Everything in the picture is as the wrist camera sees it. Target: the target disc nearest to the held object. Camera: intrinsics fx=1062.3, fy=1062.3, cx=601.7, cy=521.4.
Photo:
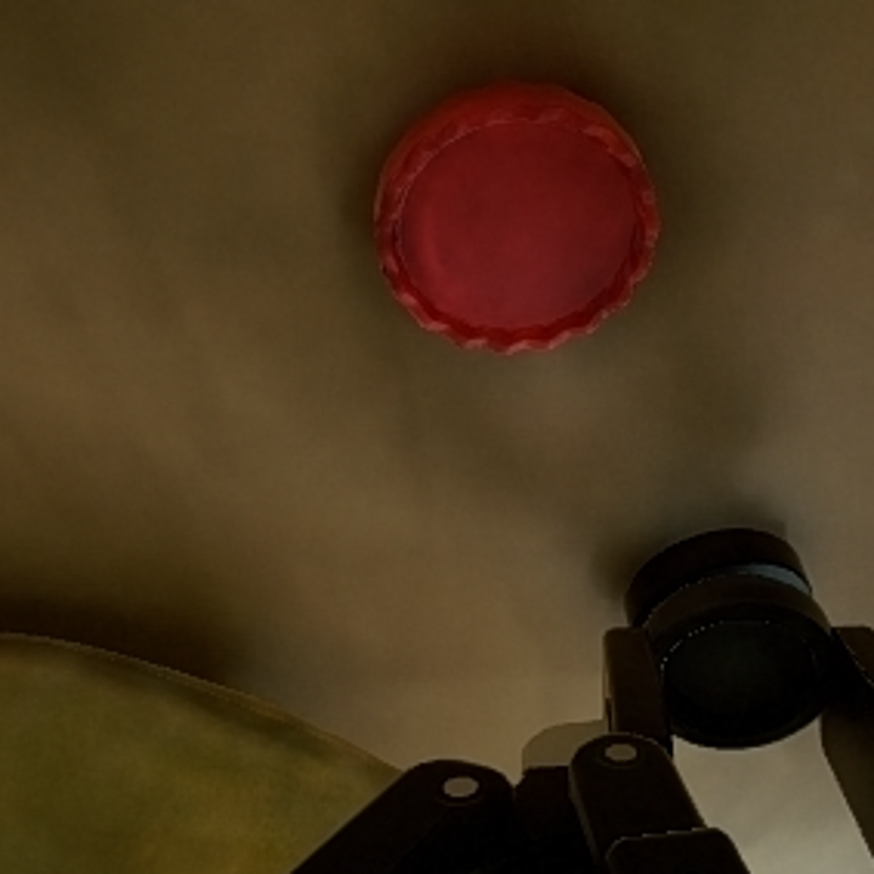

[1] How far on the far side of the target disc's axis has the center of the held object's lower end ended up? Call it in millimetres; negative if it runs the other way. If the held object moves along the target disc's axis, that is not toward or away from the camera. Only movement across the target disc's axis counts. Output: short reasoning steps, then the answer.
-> Leading end at (734, 649), target disc at (723, 622)
Gap along the axis ≈ 7.7 mm
Pushed straight on, it lands at (721, 611)
Its miss has a component of 11.0 px towards the camera
Scale that way ≈ 3.44 px/mm
Offset = 11.0 / 3.44 = 3.2 mm
Answer: -3.2

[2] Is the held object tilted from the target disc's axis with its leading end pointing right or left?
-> Right

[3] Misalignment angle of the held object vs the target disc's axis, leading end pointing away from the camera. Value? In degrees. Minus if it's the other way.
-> 15

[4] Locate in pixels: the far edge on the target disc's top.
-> (739, 670)

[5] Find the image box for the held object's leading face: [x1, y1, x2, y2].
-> [636, 572, 832, 718]

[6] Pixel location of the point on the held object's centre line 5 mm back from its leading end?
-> (737, 670)

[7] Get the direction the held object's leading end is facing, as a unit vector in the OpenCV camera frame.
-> [-0.01, -0.58, 0.82]

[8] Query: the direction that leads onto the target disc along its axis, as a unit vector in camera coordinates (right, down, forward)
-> [-0.18, -0.73, 0.66]

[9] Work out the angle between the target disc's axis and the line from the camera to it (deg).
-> 56 degrees

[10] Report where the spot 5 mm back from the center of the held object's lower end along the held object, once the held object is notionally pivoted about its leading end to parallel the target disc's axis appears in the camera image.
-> (742, 674)
